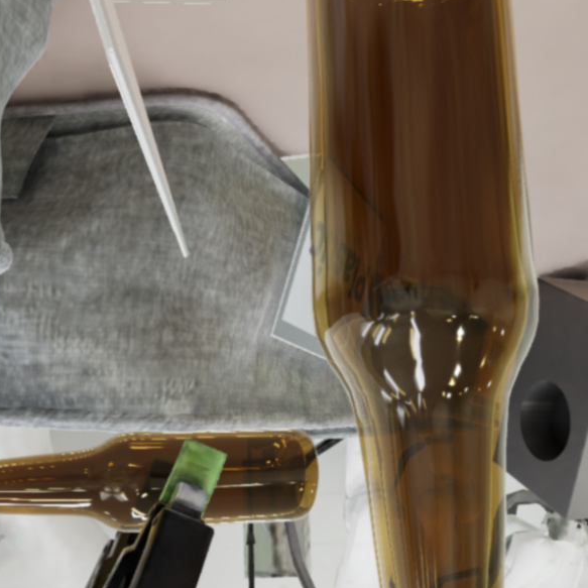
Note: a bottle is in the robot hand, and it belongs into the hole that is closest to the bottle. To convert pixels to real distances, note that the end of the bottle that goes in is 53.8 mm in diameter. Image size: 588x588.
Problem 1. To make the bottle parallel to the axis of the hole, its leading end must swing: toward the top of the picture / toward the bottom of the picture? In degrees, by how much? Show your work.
Leading end at (304, 473)
50 mm back along its center line: (222, 476)
If it were straight, that would be at (222, 477)
The difference has a component of 0.6 px toward the top of the picture
At about 1.82 px/mm, that's 0.6 / 1.82 = 0.3 mm
Its rear end leans asin(0.3 / 50) = 0° that way
So: 0°

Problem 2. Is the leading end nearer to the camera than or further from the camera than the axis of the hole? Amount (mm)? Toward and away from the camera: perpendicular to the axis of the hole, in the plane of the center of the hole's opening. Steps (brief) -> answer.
Leading end at (304, 473), hole at (544, 420)
Gap along the axis ≈ 174.9 mm
Pushed straight in, it lands at (537, 462)
Its miss has a component of 9.5 px further from the camera
Scale that way ≈ 0.91 px/mm
Offset = 9.5 / 0.91 = 10.4 mm
So: further, 10.4 mm

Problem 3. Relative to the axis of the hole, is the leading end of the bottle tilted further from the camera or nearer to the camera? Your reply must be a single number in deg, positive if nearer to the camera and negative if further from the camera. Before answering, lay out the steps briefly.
If it were straight, the bottle would be seen about 66° from end-on
It's seen about 66° from end-on
Its rear end leans 66 - 66 = 0°
So: 0
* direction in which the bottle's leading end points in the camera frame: [0.86, 0.08, 0.51]
